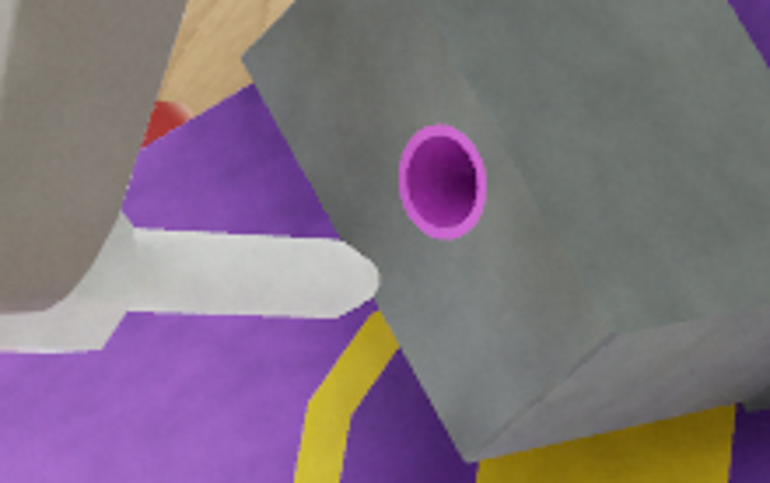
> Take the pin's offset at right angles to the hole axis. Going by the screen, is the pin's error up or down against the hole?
The error is down on the screen.
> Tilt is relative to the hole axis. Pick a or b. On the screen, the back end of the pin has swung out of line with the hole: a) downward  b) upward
b
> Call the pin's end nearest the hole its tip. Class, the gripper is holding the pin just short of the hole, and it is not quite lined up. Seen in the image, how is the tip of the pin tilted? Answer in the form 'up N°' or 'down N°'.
down 8°
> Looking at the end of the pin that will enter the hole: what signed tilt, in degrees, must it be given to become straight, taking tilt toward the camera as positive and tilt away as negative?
2°
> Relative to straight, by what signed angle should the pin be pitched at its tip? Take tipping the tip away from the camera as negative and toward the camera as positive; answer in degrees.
+2°
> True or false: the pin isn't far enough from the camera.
True
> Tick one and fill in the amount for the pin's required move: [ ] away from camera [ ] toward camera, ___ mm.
Away from camera, 2.7 mm
